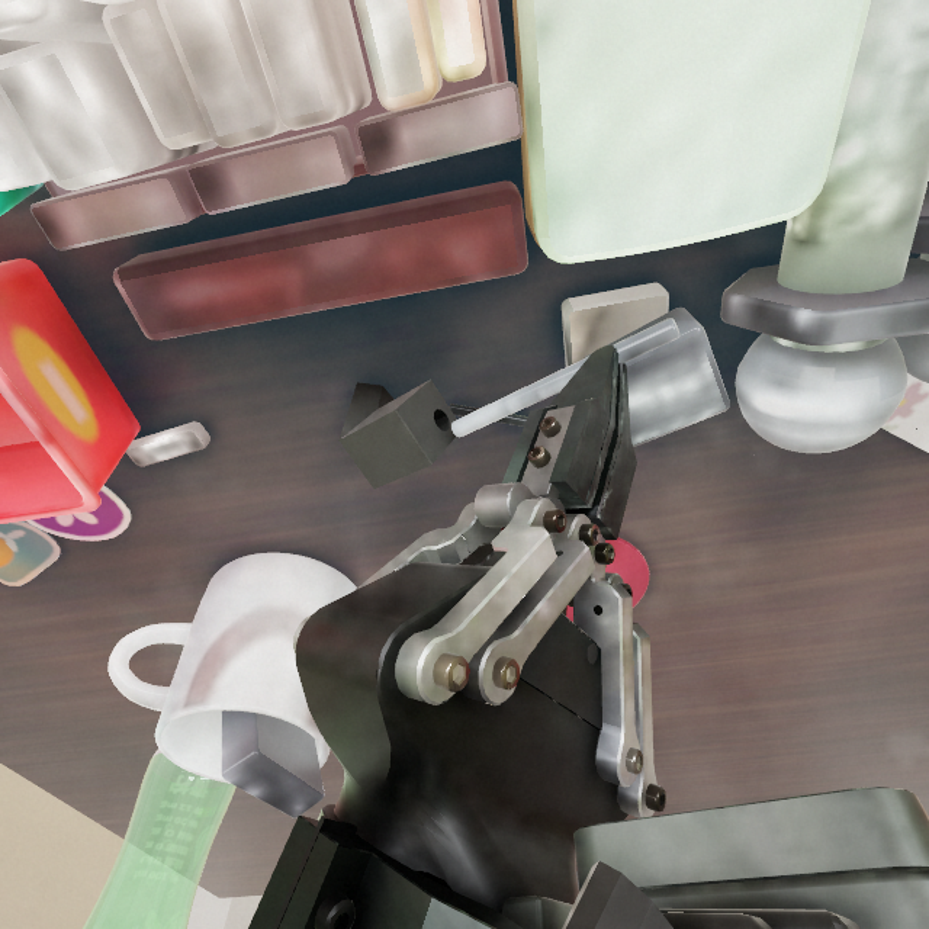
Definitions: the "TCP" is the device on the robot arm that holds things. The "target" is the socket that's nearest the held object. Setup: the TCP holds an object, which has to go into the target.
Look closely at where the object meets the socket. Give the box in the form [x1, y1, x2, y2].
[390, 360, 540, 510]
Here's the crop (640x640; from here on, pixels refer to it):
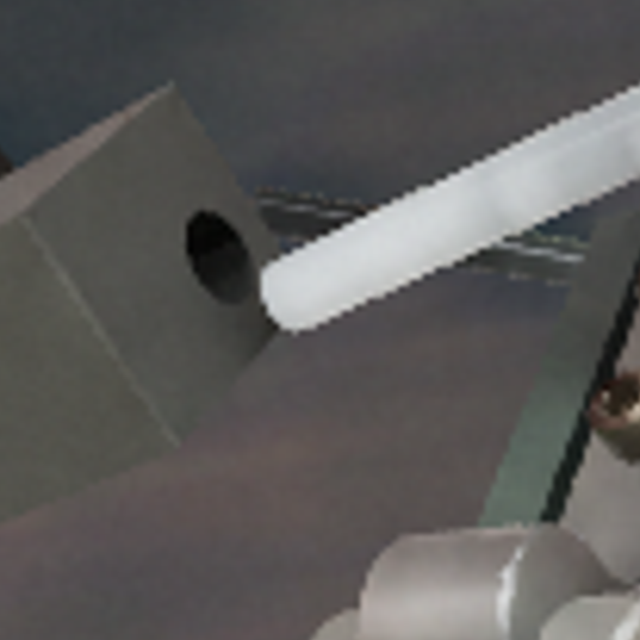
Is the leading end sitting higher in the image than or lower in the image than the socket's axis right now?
lower
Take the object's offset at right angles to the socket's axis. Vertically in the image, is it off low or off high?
Low
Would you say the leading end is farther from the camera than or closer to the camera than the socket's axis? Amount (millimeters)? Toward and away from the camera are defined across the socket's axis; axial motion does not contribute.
0.3 mm farther
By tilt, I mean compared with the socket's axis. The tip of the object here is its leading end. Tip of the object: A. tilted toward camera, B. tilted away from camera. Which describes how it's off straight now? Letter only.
A
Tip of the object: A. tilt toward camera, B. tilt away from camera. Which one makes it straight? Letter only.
B
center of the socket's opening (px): (219, 257)
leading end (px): (279, 299)
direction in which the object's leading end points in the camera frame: [-0.78, 0.32, 0.54]
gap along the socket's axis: 3.7 mm
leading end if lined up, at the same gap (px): (250, 242)
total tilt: 3 deg
